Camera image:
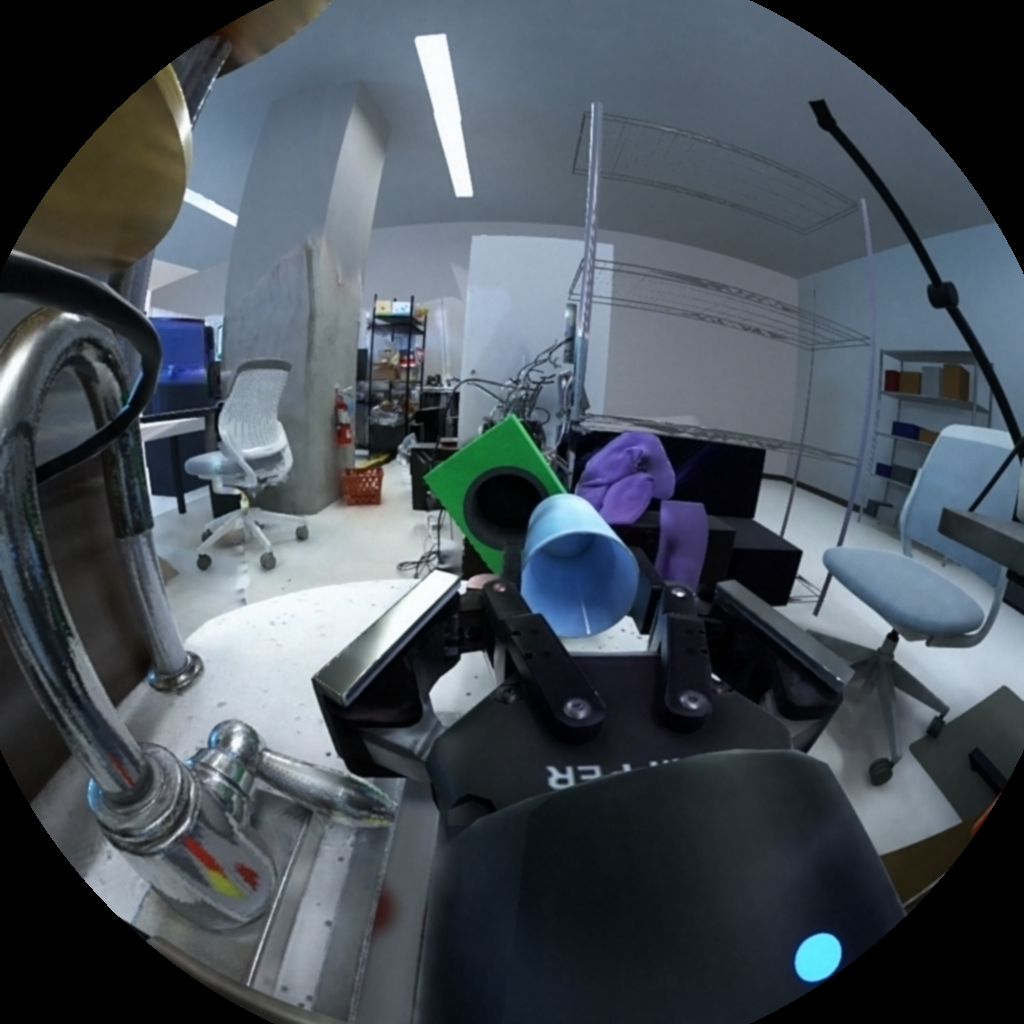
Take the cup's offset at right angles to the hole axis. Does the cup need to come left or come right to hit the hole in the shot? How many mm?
Left, 32.0 mm

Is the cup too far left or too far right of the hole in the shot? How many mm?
Right, 32.0 mm

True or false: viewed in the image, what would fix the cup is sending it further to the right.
False

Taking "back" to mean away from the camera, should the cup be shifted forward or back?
forward

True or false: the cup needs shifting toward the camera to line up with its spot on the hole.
True

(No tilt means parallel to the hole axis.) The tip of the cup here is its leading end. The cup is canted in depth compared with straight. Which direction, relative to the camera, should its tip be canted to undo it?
Away from the camera
